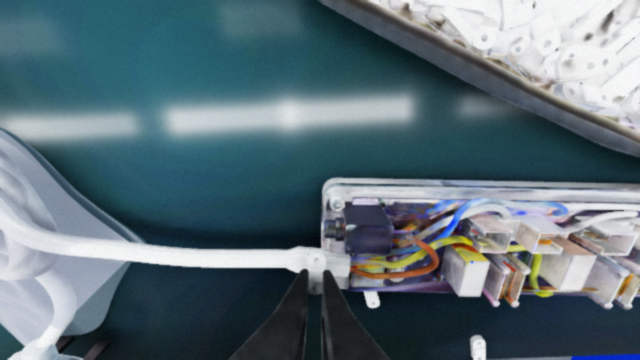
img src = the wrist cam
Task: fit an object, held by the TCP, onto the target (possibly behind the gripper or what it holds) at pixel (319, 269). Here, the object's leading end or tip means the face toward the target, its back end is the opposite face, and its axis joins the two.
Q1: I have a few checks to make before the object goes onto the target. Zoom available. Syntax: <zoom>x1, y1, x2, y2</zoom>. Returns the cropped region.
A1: <zoom>260, 200, 380, 320</zoom>
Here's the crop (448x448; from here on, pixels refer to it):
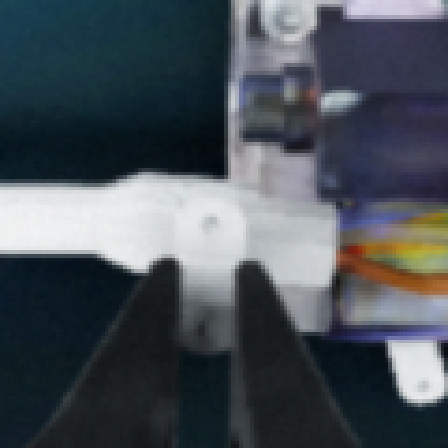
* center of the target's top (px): [223, 259]
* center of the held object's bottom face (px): [209, 260]
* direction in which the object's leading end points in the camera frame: [0.01, -0.29, 0.96]
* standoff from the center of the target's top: 4.5 mm
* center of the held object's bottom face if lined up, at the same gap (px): [223, 285]
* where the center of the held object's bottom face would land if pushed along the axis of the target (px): [210, 235]

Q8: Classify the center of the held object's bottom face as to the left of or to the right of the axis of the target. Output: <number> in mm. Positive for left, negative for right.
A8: 1.7

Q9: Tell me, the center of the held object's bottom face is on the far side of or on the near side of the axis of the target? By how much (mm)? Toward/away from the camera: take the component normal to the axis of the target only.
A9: near side, 3.5 mm

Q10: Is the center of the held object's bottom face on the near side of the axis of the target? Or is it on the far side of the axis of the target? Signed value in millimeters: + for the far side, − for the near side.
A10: -3.5
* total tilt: 1 degree
